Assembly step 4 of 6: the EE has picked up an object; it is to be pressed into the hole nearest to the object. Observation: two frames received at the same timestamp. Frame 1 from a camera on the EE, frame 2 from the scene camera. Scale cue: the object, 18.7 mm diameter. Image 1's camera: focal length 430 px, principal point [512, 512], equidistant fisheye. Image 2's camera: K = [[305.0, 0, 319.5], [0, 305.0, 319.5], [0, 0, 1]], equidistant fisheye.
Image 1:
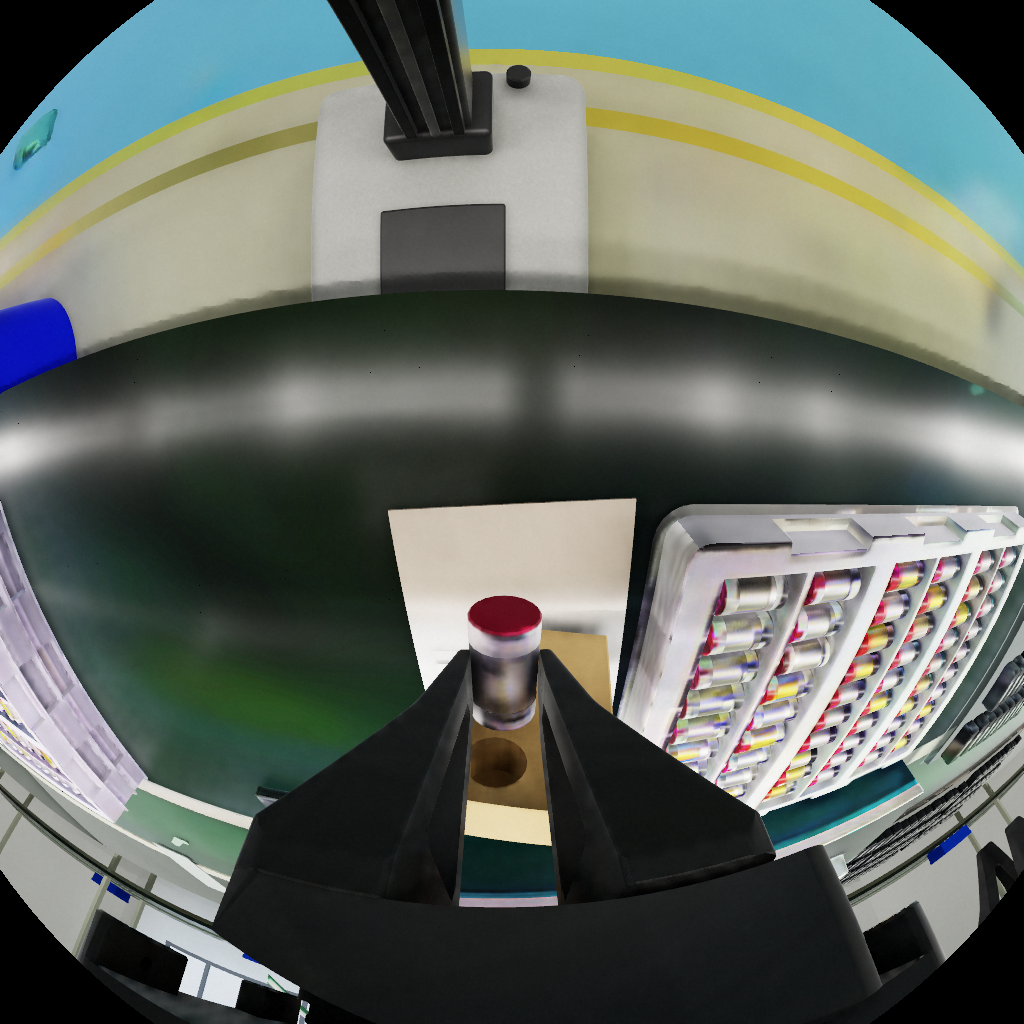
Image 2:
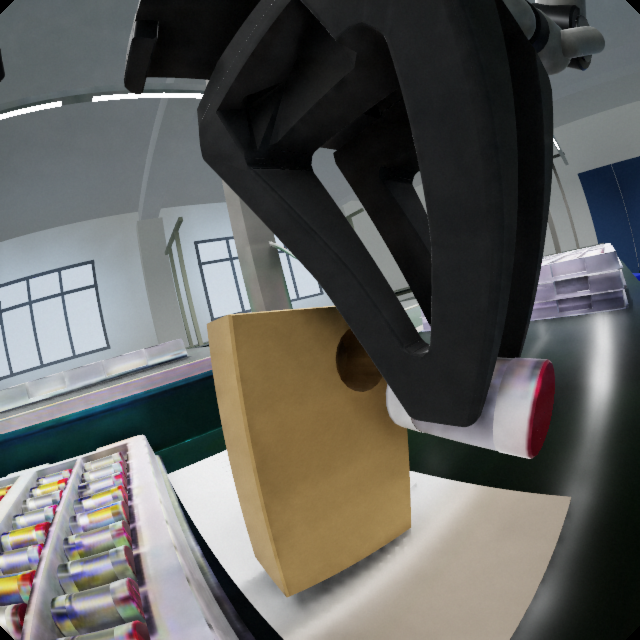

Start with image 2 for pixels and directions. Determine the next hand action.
Tilt the object's rear end 4° toward the top of the picture and 3° nearer to the camera, pivoting on its leading end. Move the object 7.6 mm toward the top of the picture and 1.2 mm nearer to the camera. Then guide it straight in.
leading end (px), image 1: [502, 709]
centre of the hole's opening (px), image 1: [495, 761]
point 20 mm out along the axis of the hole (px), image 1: [497, 722]
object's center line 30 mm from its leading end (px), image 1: [504, 625]
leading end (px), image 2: [409, 389]
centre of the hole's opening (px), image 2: [363, 358]
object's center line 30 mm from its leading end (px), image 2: [527, 407]
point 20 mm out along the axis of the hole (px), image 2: [417, 358]
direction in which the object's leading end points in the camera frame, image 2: [-0.57, 0.01, 0.82]
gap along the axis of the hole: 17.2 mm
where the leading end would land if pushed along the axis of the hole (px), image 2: [364, 384]
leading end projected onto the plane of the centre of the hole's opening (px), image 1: [500, 742]
